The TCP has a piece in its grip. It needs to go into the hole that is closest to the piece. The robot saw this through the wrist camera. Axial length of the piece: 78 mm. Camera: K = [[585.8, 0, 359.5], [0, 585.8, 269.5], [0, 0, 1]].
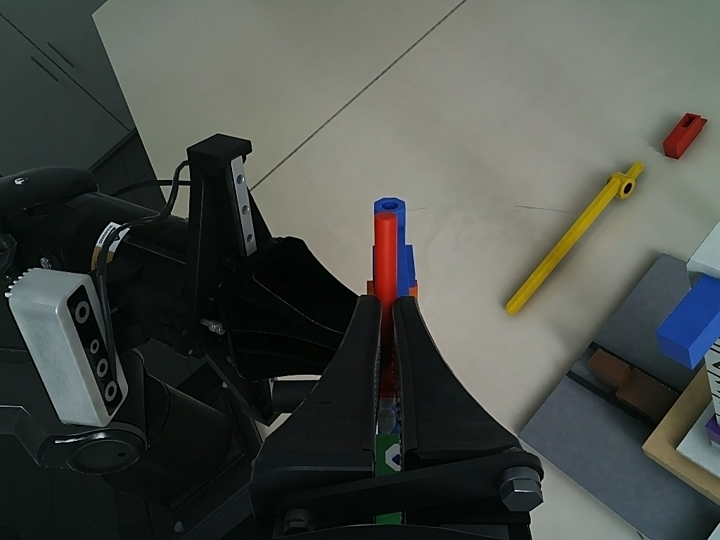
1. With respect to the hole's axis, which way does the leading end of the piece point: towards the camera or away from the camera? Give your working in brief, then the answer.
If it were straight, the piece would be seen about 38° from end-on
It's seen about 47° from end-on
Its tail end leans 47 - 38 = 9° away from the camera, so its leading end points towards the camera
Answer: Towards
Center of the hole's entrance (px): [401, 457]
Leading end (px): [386, 431]
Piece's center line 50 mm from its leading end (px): [385, 303]
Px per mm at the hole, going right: 2.9
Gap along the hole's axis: 12.2 mm
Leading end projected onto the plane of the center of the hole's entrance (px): [386, 453]
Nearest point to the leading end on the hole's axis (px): [401, 434]
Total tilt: 9°
